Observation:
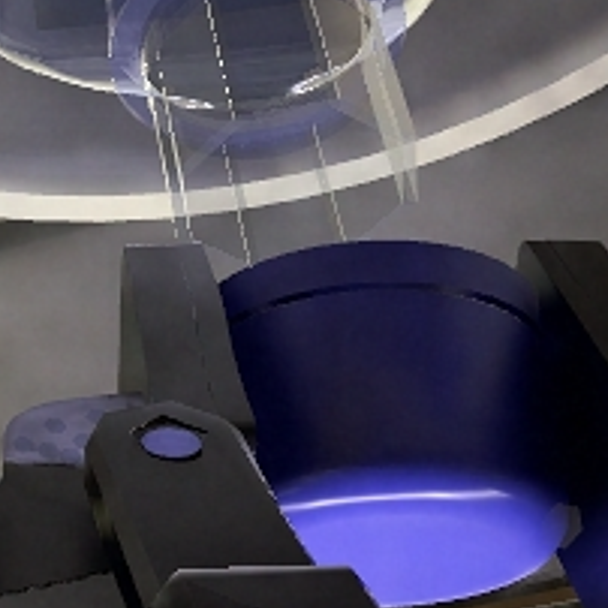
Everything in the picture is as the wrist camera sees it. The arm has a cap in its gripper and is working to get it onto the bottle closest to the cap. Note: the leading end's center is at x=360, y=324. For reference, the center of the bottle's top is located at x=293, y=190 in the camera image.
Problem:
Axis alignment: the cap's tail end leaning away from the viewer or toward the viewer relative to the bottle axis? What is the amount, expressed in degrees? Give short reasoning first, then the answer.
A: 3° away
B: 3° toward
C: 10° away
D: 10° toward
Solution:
If it were straight, the cap would be seen about 54° from end-on
It's seen about 64° from end-on
Its tail end leans 64 - 54 = 10° away from the viewer, so its leading end points toward the viewer
So: C

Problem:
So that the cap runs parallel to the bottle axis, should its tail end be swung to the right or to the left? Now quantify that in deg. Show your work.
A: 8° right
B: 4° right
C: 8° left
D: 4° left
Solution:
Leading end at x=360, y=324
20 mm back along its center line: x=382, y=533
If it were straight, that would be at x=410, y=511
The difference has a component of 32.3 px to the left
At about 11.98 px/mm, that's 32.3 / 11.98 = 2.7 mm
Its tail end leans asin(2.7 / 20) = 8° that way, so its leading end points to the right
So: A

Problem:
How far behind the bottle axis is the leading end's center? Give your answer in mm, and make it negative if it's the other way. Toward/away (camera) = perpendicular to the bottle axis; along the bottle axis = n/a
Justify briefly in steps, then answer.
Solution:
Leading end at x=360, y=324, bottle at x=293, y=190
Gap along the axis ≈ 19.0 mm
Pushed straight on, it lands at x=319, y=173
Its miss has a component of 10.6 px toward the viewer
Scale that way ≈ 6.61 px/mm
Offset = 10.6 / 6.61 = 1.6 mm
So: -1.6
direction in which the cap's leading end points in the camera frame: [0.02, -0.85, 0.53]
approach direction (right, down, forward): [-0.06, -0.72, 0.69]
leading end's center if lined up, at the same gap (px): x=332, y=341
